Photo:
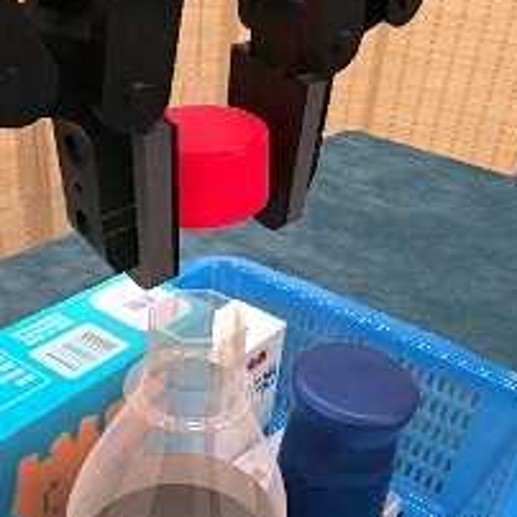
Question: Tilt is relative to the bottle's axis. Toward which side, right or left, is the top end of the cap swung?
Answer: left
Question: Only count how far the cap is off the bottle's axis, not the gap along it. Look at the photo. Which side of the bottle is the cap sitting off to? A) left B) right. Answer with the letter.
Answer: A
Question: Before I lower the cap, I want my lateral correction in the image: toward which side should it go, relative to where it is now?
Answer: The right.
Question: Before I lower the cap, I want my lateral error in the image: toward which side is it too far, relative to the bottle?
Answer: The left.
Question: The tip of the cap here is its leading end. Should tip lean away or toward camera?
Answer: toward
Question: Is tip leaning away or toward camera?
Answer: away
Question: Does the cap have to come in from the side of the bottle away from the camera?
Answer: Yes
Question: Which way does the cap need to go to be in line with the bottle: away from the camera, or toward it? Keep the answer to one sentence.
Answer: It needs to go toward the camera.
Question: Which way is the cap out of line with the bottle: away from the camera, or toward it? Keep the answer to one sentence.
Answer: It is out of line away from the camera.
